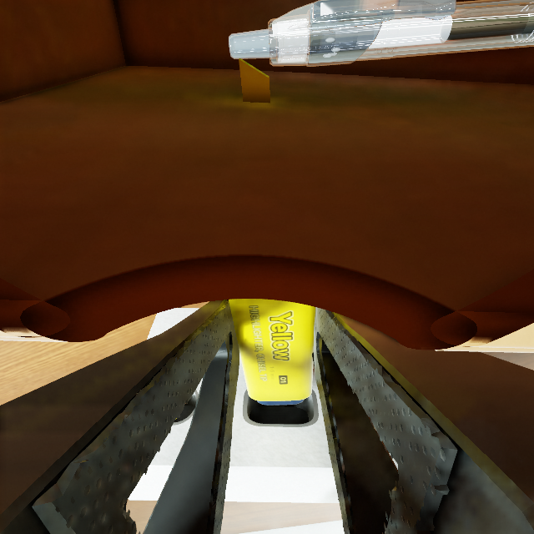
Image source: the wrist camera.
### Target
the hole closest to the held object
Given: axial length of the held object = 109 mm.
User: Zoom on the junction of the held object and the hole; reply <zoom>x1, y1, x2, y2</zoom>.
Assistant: <zoom>140, 240, 360, 460</zoom>
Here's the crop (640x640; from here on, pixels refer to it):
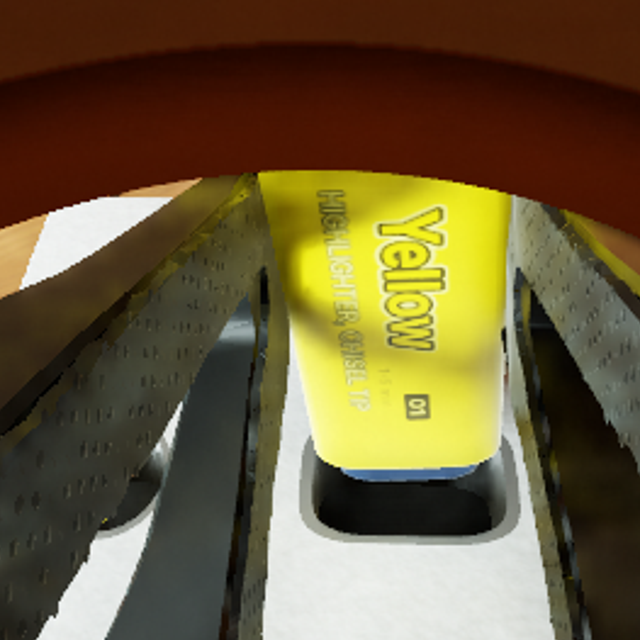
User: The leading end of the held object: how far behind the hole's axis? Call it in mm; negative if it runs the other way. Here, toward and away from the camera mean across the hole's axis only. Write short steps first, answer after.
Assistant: Leading end at [409, 450], hole at [408, 478]
Gap along the axis ≈ 1.7 mm
Pushed straight in, it lands at [408, 456]
Its miss has a component of 22.4 px away from the viewer
Scale that way ≈ 7.22 px/mm
Offset = 22.4 / 7.22 = 3.1 mm
Answer: 3.1
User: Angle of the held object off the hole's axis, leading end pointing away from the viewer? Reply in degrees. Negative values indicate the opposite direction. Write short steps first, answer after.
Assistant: Leading end at [409, 450]
30 mm back along its center line: [398, 313]
If it were straight, that would be at [418, 315]
The difference has a component of 0.4 px away from the viewer
At about 7.38 px/mm, that's 0.4 / 7.38 = 0.1 mm
Its rear end leans asin(0.1 / 30) = 0° that way
Answer: 0
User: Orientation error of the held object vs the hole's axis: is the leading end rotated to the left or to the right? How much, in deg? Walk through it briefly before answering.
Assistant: Leading end at [409, 450]
30 mm back along its center line: [398, 313]
If it were straight, that would be at [418, 315]
The difference has a component of 20.2 px to the left
At about 8.83 px/mm, that's 20.2 / 8.83 = 2.3 mm
Its rear end leans asin(2.3 / 30) = 4° that way, so its leading end points to the right
Answer: Right, 4°
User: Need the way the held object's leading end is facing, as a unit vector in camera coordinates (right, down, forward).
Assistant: [0.07, 0.78, 0.62]
